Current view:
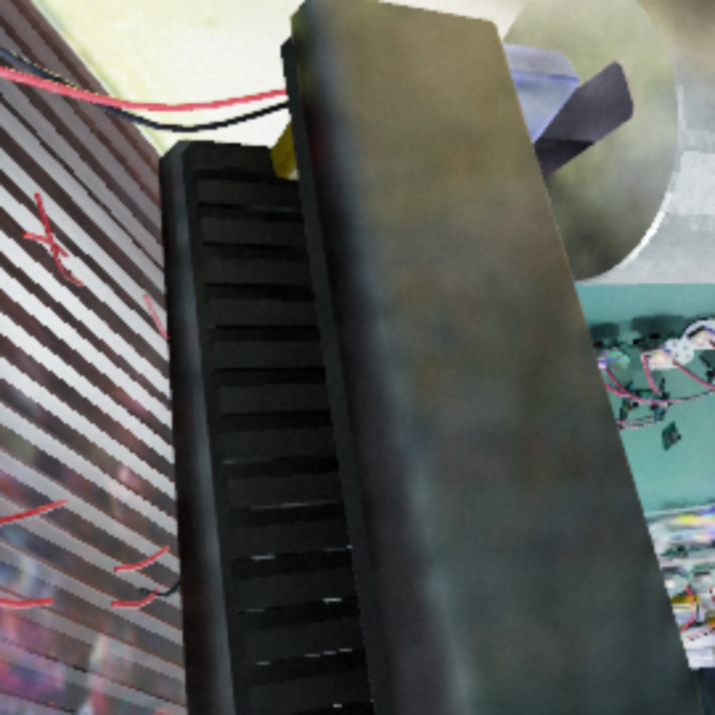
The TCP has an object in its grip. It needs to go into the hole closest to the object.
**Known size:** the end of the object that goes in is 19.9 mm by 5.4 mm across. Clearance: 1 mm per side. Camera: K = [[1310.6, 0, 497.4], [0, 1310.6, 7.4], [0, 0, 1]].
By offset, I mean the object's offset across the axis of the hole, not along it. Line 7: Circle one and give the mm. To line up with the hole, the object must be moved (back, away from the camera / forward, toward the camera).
Back, away from the camera, 3 mm
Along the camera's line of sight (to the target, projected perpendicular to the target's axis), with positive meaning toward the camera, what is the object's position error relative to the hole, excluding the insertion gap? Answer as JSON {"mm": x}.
{"mm": 3}
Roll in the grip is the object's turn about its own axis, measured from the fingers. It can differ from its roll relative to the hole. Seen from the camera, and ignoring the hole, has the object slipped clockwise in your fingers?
No
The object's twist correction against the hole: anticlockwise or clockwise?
The twist correction is clockwise.
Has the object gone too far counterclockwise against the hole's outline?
Yes
